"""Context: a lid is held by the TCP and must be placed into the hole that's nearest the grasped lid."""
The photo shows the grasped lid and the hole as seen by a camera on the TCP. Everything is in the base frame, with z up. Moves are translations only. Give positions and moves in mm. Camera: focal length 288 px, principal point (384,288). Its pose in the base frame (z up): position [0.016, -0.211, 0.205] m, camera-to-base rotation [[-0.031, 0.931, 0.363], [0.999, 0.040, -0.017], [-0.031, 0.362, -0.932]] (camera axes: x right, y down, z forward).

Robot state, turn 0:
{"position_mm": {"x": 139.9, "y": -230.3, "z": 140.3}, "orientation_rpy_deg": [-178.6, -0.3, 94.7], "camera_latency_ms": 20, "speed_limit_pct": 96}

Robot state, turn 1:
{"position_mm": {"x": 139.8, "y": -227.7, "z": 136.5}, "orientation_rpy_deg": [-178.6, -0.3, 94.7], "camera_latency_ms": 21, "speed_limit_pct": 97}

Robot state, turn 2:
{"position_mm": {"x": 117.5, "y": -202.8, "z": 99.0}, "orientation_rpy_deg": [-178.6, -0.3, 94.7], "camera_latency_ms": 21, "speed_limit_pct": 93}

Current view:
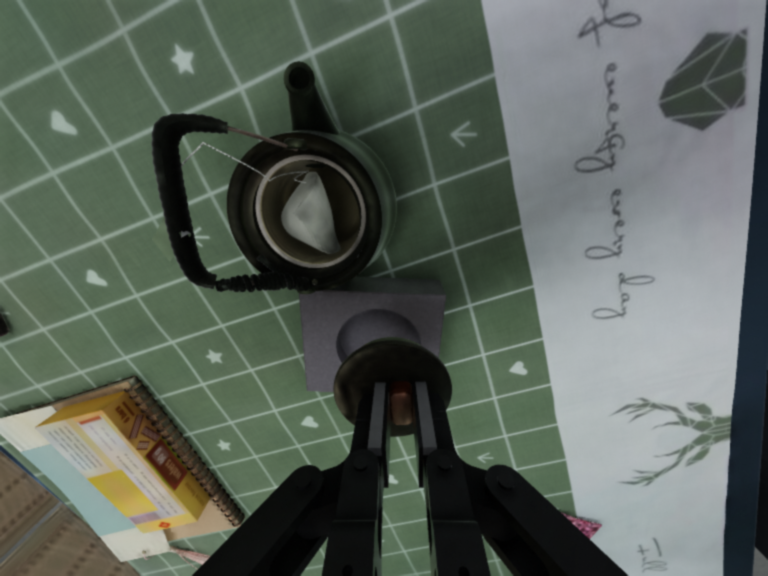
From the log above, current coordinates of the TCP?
{"x": 117.5, "y": -202.8, "z": 99.0}
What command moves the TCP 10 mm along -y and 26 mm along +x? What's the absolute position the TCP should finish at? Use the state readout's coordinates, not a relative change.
{"x": 143.5, "y": -212.8, "z": 99.0}
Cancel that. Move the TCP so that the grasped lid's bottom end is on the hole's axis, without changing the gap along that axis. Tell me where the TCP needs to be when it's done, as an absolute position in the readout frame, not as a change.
{"x": 130.3, "y": -212.1, "z": 99.0}
